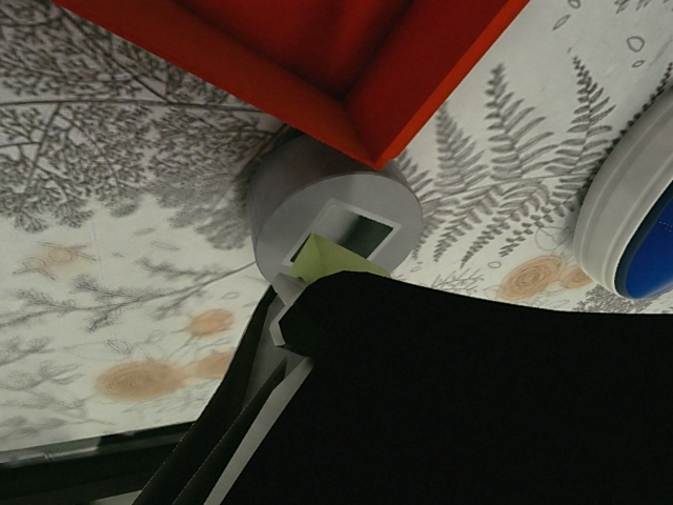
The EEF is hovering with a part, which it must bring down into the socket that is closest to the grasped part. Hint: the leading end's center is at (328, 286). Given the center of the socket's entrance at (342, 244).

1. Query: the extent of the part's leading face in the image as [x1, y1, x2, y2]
[267, 230, 388, 336]

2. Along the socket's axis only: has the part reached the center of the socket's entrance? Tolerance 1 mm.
no

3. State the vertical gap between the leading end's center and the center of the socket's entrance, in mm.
22

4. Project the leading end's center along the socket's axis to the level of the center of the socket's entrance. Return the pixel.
(311, 234)

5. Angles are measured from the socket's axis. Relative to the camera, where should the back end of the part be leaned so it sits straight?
Away from the camera

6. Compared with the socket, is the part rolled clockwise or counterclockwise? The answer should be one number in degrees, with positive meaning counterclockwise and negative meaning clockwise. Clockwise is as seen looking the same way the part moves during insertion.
-1.3

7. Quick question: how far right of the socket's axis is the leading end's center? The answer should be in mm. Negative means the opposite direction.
-8

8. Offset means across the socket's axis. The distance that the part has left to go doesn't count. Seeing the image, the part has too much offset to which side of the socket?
The left

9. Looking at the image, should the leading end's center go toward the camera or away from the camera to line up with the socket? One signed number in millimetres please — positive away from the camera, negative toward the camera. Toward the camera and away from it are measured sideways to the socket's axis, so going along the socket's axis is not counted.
+9

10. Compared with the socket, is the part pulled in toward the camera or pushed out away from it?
Pulled in
